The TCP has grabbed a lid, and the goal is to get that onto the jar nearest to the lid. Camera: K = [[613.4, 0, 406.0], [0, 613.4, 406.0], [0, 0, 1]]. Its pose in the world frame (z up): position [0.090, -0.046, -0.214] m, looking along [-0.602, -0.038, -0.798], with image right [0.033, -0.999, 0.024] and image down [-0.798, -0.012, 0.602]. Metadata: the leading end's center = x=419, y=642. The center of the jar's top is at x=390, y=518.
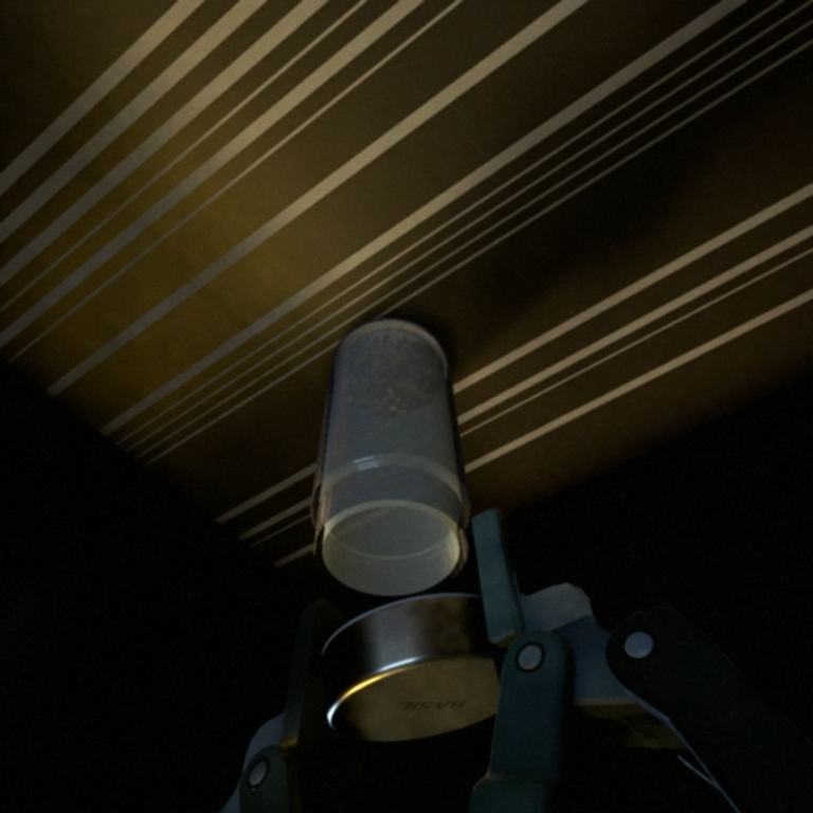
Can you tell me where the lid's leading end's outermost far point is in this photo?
x=416, y=680

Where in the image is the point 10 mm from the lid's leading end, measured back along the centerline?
x=427, y=686

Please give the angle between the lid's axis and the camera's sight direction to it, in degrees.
67

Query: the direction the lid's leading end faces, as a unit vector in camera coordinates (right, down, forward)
[-0.18, -0.70, 0.69]

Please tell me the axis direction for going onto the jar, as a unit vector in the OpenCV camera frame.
[-0.02, -0.60, 0.80]

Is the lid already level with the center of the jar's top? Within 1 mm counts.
no

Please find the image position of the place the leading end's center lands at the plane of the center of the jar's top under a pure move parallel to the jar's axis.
x=413, y=525

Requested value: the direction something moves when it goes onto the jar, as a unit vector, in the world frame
[0.00, 0.00, -1.00]

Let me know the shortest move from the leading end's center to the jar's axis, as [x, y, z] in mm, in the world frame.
[2.6, 6.4, 0.0]

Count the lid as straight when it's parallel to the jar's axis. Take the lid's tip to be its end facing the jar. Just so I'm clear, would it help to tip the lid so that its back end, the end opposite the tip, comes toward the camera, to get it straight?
Yes

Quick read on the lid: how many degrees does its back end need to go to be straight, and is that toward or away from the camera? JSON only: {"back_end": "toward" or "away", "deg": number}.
{"back_end": "toward", "deg": 8}

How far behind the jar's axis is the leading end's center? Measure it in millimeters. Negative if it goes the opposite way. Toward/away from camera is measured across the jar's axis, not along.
2.9

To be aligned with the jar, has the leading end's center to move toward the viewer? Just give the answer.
yes

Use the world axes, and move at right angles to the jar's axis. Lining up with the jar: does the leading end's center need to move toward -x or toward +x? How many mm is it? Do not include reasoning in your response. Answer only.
2.6 mm +x

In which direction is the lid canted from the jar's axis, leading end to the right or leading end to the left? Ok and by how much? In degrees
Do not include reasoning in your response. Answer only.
9 degrees left

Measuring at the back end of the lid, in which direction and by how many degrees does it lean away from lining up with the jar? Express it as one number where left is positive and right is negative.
-9°

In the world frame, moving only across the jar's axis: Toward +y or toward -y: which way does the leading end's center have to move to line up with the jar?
+y

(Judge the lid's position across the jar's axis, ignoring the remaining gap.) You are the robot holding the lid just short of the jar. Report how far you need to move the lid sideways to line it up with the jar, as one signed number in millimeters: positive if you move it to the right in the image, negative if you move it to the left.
-6.3 mm

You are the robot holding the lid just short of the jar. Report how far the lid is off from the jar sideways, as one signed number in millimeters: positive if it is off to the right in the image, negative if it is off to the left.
+6.3 mm
